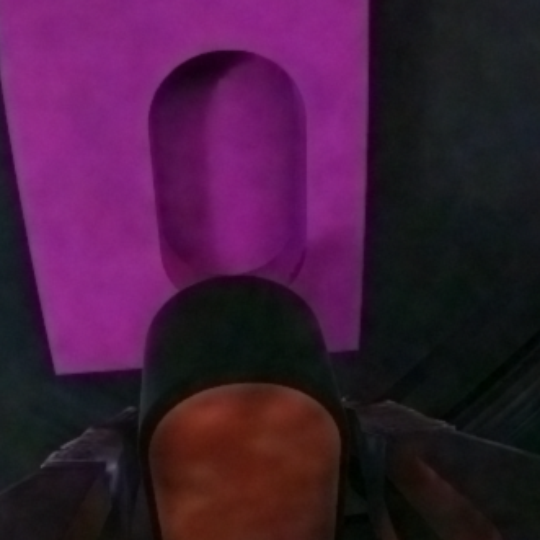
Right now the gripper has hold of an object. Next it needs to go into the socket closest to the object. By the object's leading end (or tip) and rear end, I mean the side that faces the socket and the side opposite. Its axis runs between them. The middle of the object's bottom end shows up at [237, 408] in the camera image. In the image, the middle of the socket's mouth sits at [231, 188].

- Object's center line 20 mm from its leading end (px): [243, 470]
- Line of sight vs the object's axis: 39°
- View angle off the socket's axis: 22°
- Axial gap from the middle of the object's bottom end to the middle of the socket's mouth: 43.0 mm
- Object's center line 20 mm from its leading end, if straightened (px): [245, 470]
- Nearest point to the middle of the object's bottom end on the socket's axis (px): [247, 267]
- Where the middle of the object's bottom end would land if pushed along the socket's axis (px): [224, 309]

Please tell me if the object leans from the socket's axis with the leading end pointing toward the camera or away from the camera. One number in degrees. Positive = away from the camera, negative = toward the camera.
0

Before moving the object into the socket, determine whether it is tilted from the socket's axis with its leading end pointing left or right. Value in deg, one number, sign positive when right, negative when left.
+1

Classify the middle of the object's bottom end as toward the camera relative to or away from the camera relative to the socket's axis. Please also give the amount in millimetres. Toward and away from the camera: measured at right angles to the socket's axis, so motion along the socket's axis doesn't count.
34.2 mm away

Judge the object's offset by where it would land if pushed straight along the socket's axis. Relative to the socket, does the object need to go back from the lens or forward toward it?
Forward toward the lens, 34.2 mm.

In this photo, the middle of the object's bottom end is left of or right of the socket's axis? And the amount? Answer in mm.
6.8 mm left

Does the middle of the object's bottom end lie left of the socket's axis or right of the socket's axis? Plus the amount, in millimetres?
6.8 mm left
